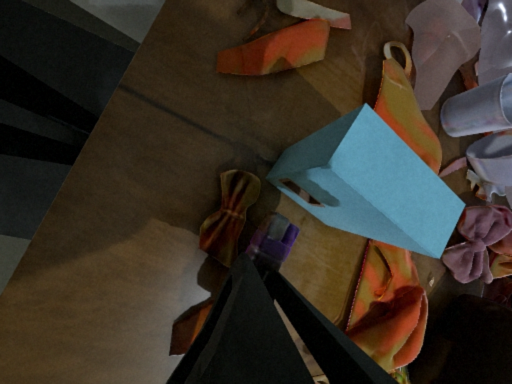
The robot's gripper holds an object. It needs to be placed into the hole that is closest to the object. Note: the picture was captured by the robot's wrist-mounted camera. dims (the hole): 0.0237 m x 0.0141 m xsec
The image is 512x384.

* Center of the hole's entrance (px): (300, 193)
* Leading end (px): (284, 217)
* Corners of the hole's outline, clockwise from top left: (281, 182), (291, 180), (322, 205), (308, 203)
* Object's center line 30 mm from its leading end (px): (260, 262)
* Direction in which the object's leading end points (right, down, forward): [0.49, -0.86, 0.14]
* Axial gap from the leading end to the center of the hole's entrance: 17.2 mm
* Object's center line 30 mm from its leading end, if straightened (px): (257, 260)
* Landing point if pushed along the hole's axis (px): (299, 194)
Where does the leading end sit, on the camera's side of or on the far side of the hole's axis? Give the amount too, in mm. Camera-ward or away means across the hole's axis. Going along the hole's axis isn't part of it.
Can't tell exactly from this view: probably between 1.0 mm to the camera's side and 9.0 mm to the far side. I'd look again from closer, or from another side.
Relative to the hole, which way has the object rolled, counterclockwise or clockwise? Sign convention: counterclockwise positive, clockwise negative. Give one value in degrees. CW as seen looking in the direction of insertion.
-12
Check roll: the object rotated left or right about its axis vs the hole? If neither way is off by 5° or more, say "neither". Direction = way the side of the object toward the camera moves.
Right
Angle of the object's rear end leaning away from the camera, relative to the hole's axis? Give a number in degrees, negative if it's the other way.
+1
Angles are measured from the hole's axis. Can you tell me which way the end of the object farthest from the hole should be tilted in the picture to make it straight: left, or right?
Left
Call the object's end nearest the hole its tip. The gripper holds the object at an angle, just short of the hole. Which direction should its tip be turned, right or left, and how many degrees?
Right, 4 degrees
